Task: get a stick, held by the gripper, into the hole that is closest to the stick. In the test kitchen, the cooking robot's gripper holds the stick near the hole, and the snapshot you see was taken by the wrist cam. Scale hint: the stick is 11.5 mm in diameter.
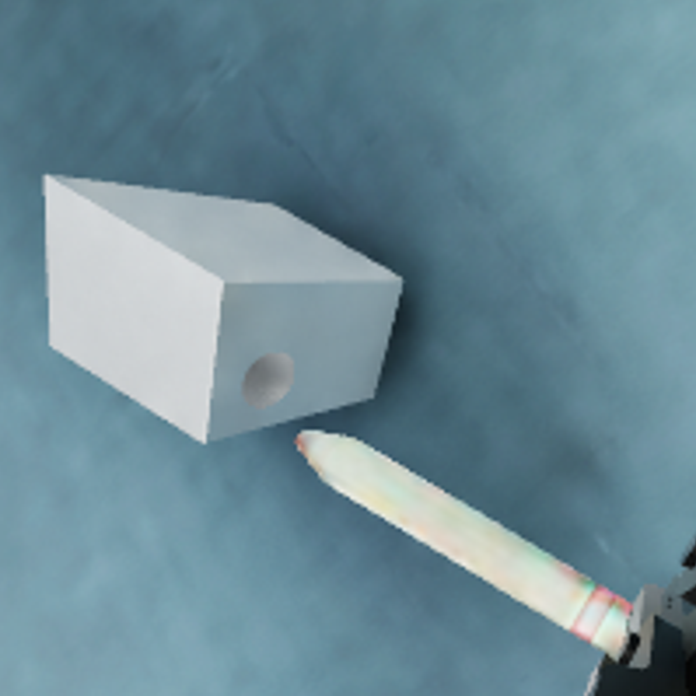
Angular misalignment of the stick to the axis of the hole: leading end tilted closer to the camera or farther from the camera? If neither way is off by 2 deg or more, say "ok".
ok
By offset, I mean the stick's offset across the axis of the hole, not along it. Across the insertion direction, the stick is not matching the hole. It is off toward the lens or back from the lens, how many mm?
Toward the lens, 8.3 mm.
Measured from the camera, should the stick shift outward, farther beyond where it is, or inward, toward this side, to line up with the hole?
Outward
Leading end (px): (302, 437)
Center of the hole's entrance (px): (269, 380)
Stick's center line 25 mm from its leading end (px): (395, 493)
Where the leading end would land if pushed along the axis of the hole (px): (228, 391)
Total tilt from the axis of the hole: 1.4 deg
